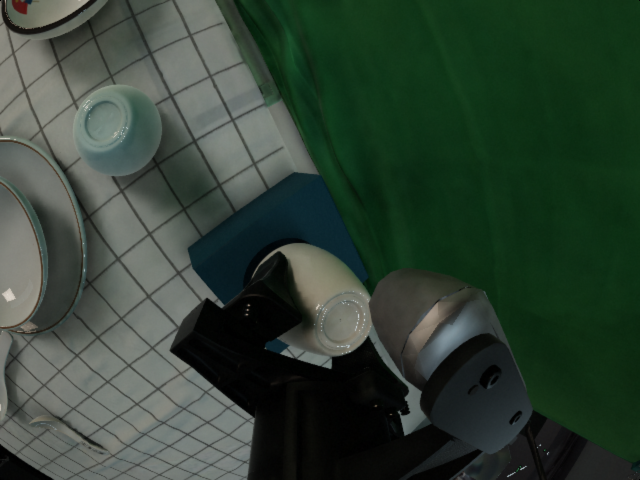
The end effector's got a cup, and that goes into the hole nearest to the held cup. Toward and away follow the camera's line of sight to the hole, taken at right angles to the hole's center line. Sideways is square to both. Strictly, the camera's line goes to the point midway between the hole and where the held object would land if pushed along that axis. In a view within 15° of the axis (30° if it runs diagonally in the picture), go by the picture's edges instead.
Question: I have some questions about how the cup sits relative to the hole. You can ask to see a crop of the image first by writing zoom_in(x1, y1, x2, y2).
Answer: zoom_in(210, 200, 420, 410)
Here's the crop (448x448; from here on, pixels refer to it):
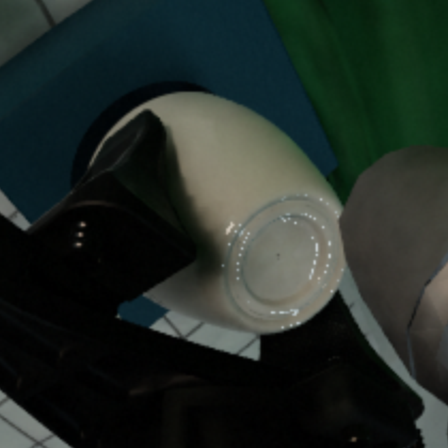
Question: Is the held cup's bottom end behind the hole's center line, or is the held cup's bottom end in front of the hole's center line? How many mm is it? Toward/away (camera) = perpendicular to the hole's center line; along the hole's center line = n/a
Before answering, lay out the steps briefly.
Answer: Leading end at (182, 191), hole at (161, 171)
Gap along the axis ≈ 24.0 mm
Pushed straight in, it lands at (156, 167)
Its miss has a component of 6.6 px toward the viewer
Scale that way ≈ 2.05 px/mm
Offset = 6.6 / 2.05 = 3.2 mm
Answer: in front, 3.2 mm
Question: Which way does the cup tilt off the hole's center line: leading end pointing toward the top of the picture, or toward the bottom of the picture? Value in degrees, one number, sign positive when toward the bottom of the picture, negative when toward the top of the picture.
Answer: 4
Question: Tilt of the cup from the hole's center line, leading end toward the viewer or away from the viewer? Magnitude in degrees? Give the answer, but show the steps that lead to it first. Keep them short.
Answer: Leading end at (182, 191)
50 mm back along its center line: (243, 233)
If it were straight, that would be at (254, 257)
The difference has a component of 22.0 px toward the viewer
At about 2.34 px/mm, that's 22.0 / 2.34 = 9.4 mm
Its tail end leans asin(9.4 / 50) = 11° that way, so its leading end points away from the viewer
Answer: away, 11°
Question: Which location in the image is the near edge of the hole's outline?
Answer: (99, 112)
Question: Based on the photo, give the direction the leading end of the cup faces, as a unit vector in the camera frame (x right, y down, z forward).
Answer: [-0.44, -0.09, 0.89]
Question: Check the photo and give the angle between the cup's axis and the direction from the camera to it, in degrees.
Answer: 26°
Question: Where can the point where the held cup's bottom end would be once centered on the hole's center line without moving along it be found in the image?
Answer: (187, 195)
